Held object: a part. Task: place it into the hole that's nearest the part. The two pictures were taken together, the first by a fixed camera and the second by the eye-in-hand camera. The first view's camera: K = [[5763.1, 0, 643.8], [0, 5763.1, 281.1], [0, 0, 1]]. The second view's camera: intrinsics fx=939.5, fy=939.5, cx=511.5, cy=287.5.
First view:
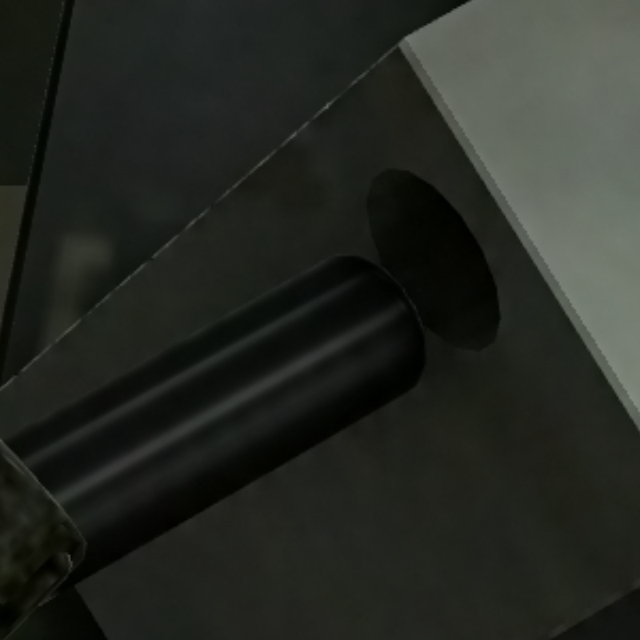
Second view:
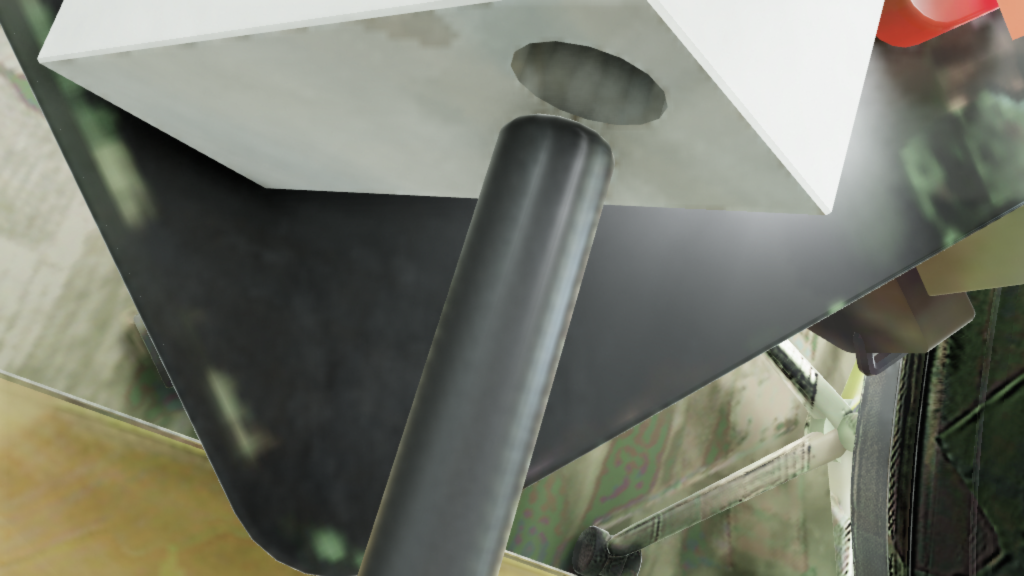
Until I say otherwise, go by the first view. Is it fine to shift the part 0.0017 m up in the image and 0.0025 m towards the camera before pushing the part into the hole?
Yes. It's already straight, so go ahead.
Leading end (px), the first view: (387, 314)
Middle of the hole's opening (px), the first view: (432, 260)
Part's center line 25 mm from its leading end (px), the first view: (103, 476)
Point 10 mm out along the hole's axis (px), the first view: (321, 325)
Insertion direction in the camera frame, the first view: [0.74, -0.45, 0.49]
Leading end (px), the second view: (561, 134)
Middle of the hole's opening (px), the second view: (588, 86)
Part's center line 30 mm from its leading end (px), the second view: (463, 462)
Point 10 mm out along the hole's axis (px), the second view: (555, 190)
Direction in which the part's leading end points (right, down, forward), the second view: [0.28, -0.93, 0.24]
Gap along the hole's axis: 0.0039 m
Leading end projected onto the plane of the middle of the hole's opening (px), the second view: (574, 95)
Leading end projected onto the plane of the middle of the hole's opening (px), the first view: (430, 289)
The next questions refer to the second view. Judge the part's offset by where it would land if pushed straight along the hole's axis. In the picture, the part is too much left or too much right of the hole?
Too much left
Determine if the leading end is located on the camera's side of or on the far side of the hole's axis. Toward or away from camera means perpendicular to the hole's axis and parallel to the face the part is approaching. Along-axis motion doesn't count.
Far side
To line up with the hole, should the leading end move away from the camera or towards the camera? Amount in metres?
Towards, 0.0028 m
